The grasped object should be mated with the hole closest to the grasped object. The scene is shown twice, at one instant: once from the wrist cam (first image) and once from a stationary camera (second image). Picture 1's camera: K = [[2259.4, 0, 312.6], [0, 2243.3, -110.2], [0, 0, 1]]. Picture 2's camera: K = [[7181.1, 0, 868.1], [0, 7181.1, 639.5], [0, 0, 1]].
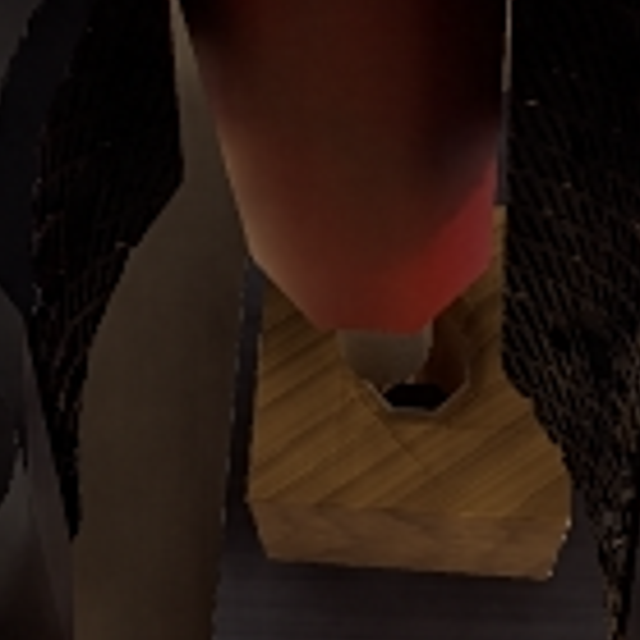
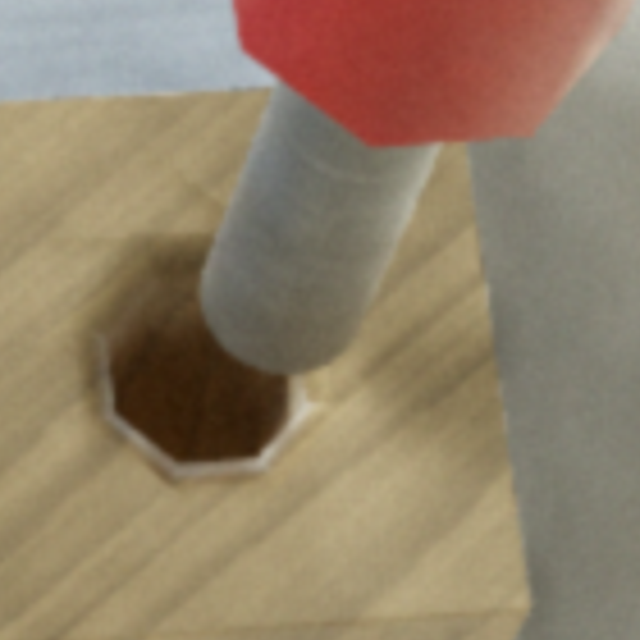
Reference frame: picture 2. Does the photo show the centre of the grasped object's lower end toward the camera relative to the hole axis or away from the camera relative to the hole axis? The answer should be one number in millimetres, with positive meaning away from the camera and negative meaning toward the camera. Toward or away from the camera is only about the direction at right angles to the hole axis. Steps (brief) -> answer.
Picture 2: bottom at (281, 301), hole at (211, 357)
Picture 1: bottom at (385, 341), hole at (416, 351)
Let g be the gap along the axis, d the offset away from picture 2's camera, and s the offset to the right in picture 2
s ≈ 2.3 mm
In picture 2 it looks 3.9 mm out along the axis: 0.38 g + 0.92 d - 0.01 s = 3.9
In picture 1 it looks 0.8 mm out along the axis: 0.24 g - 0.85 d + 0.46 s = 0.8
Solving: g = 5.7 mm, d = 1.9 mm
Answer: 1.9
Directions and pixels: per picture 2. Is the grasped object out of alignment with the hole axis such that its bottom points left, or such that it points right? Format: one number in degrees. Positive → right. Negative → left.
0
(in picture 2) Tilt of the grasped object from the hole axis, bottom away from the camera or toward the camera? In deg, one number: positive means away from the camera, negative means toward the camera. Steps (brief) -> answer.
Bottom at (281, 301)
30 mm back along its center line: (380, 60)
If it were straight, that would be at (372, 68)
The difference has a component of 10.4 px away from the camera
At about 19.18 px/mm, that's 10.4 / 19.18 = 0.5 mm
Its tail end leans asin(0.5 / 30) = 1° that way, so its bottom points toward the camera
Answer: -1
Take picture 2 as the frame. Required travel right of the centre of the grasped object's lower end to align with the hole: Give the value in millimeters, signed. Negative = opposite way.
-2.3
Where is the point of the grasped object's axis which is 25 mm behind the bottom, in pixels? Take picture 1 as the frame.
(378, 270)
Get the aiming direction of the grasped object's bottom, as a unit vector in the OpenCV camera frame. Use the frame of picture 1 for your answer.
[0.05, 0.42, 0.91]
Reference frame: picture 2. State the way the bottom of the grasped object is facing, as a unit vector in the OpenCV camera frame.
[-0.23, 0.34, 0.91]
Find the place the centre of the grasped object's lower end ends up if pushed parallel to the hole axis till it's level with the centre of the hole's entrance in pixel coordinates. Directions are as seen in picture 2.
(265, 341)
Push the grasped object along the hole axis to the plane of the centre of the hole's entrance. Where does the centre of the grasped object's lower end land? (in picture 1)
(385, 356)
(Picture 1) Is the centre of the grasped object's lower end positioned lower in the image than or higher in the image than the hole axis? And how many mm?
0.4 mm lower
